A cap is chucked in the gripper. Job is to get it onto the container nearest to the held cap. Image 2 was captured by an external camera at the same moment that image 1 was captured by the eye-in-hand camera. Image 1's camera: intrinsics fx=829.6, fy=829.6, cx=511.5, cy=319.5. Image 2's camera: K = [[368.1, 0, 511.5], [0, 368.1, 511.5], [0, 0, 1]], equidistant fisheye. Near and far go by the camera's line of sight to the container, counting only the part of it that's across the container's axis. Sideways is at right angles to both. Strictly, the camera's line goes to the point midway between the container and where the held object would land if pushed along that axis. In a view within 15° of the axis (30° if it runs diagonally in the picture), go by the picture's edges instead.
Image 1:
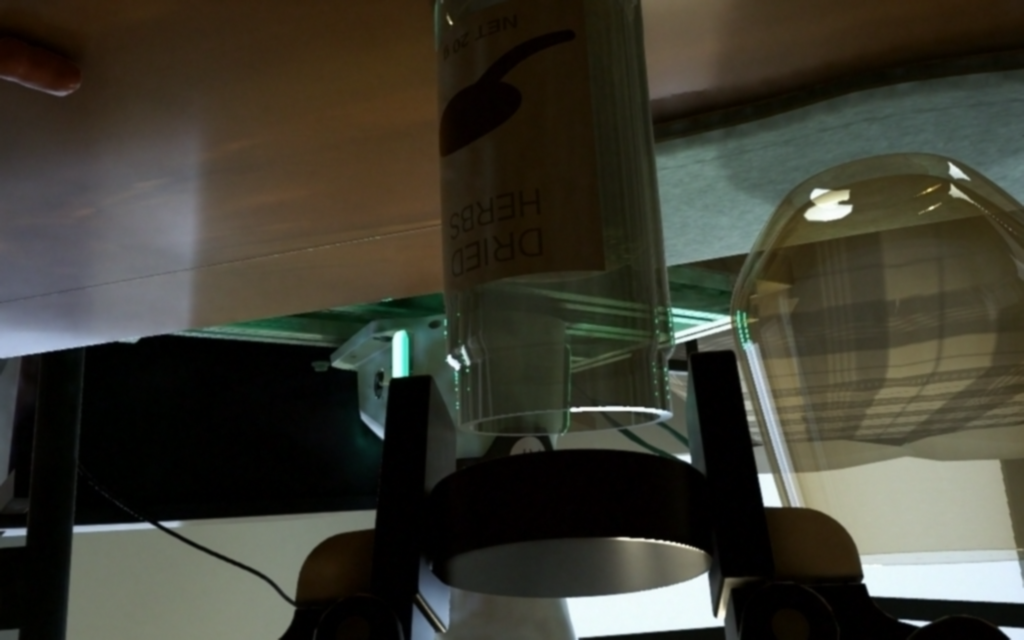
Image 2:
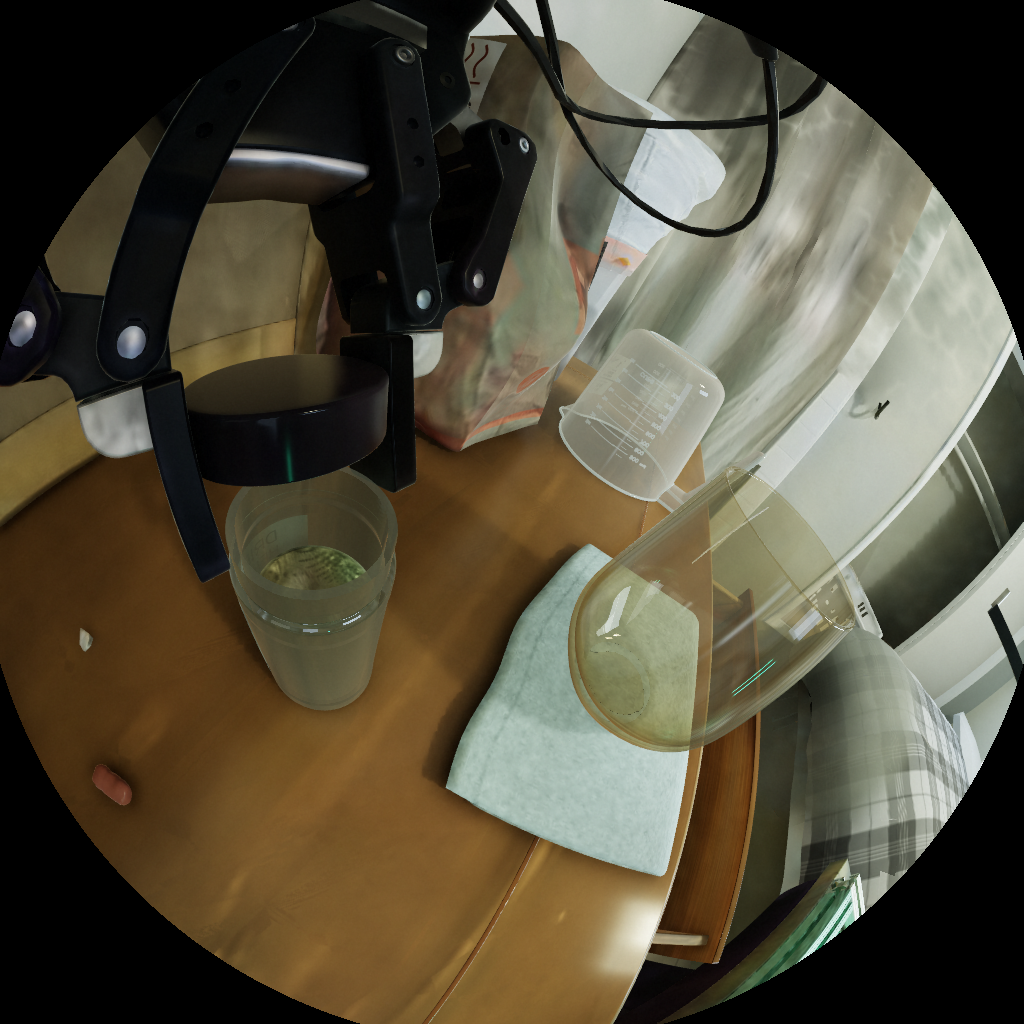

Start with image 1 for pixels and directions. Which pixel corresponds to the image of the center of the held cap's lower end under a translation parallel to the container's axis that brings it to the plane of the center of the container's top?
(563, 413)

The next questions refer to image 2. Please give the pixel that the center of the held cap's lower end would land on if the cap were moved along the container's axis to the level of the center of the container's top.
(285, 478)

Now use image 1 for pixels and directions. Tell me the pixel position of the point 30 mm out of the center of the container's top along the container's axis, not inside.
(576, 597)

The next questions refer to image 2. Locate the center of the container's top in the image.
(311, 519)

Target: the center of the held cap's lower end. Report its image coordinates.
(285, 431)

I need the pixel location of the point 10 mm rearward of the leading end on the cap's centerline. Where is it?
(282, 385)

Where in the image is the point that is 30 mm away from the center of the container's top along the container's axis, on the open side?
(318, 394)

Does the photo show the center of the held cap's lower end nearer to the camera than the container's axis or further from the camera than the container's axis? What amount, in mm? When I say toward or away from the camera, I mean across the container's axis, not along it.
12.9 mm further

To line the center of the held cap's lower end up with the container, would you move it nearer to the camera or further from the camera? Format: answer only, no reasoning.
Nearer

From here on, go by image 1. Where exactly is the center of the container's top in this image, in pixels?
(564, 423)

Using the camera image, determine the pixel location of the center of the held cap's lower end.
(568, 495)

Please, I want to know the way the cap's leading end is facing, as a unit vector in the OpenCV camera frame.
[-0.02, -0.88, 0.48]

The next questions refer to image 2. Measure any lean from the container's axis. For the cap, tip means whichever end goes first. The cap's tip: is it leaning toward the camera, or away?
toward

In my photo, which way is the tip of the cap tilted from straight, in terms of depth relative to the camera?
Toward the camera

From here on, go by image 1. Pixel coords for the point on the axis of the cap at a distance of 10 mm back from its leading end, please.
(572, 558)
